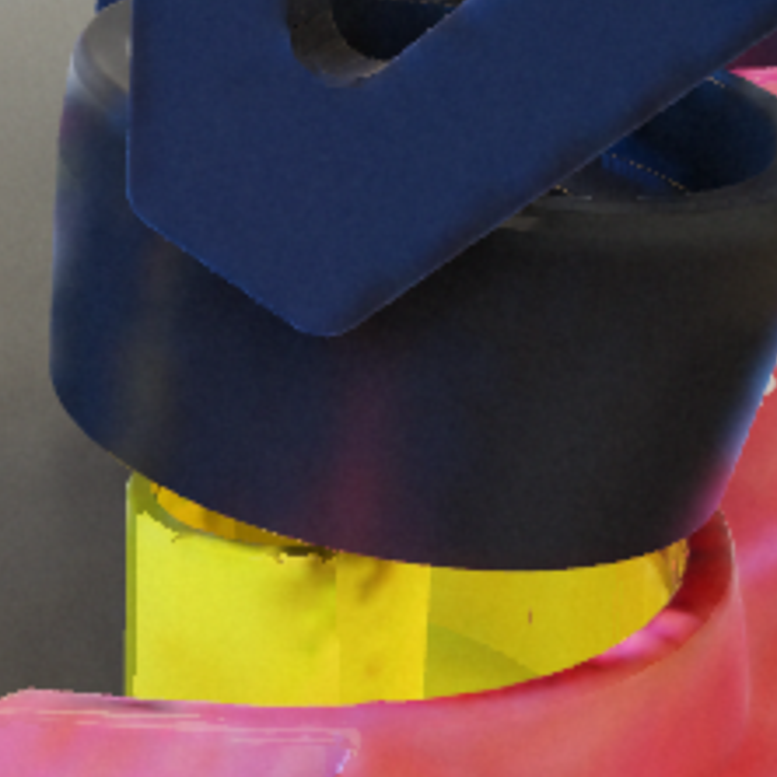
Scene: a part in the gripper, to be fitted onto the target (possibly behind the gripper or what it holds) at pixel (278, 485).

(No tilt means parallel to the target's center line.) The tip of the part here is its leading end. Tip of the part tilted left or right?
Left
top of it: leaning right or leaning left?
right
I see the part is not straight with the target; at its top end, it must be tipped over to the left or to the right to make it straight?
It must be tipped to the left.
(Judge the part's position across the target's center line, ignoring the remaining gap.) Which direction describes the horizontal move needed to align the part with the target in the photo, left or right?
Left
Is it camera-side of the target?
No.
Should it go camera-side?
Yes.
